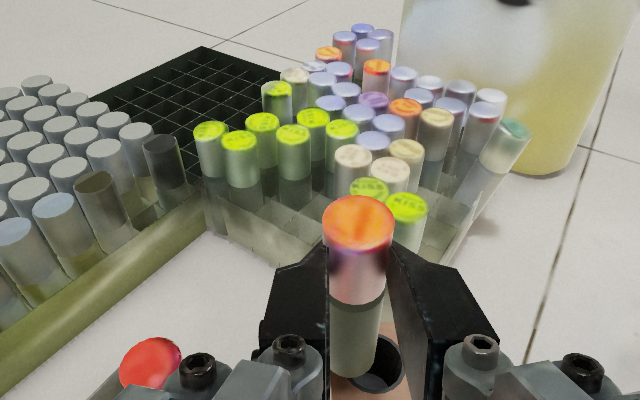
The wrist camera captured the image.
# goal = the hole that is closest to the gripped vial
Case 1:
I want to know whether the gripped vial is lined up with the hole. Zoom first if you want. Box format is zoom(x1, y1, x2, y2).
zoom(230, 150, 480, 400)
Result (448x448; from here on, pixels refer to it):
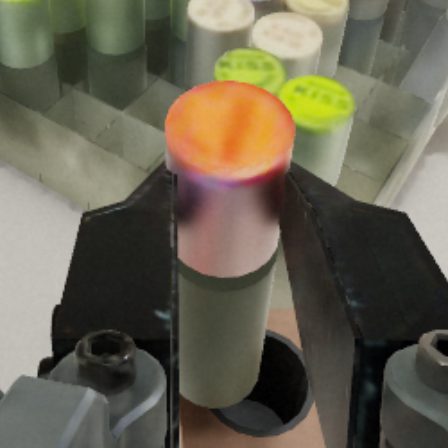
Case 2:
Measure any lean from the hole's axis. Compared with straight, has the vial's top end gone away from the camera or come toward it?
Toward
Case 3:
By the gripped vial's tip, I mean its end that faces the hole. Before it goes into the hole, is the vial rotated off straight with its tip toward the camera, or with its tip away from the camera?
It's rotated with its tip away from the camera.
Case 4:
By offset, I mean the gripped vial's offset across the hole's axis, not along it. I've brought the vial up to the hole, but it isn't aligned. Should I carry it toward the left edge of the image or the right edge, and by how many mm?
The right edge, 10.0 mm
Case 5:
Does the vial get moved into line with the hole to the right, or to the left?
right
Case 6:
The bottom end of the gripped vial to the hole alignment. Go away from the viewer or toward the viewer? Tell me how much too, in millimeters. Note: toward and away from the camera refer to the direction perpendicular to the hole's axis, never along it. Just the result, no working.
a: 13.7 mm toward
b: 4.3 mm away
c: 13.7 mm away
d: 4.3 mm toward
b
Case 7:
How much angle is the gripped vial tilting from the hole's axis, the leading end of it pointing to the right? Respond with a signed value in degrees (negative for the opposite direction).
1
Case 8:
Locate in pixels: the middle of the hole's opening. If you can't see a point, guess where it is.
(257, 379)
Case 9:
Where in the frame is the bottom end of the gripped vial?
(213, 367)
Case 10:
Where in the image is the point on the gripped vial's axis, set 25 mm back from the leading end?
(217, 307)
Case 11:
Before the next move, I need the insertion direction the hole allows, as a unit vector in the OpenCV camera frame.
[-0.01, 0.74, 0.67]
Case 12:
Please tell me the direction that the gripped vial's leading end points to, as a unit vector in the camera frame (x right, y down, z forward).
[0.01, 0.72, 0.69]
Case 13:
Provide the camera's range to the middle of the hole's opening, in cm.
19.3 cm
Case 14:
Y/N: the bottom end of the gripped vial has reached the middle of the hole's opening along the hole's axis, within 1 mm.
no
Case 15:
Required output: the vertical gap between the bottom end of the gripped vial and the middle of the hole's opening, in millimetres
9.2
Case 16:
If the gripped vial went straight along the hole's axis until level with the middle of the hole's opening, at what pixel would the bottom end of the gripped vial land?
(210, 388)
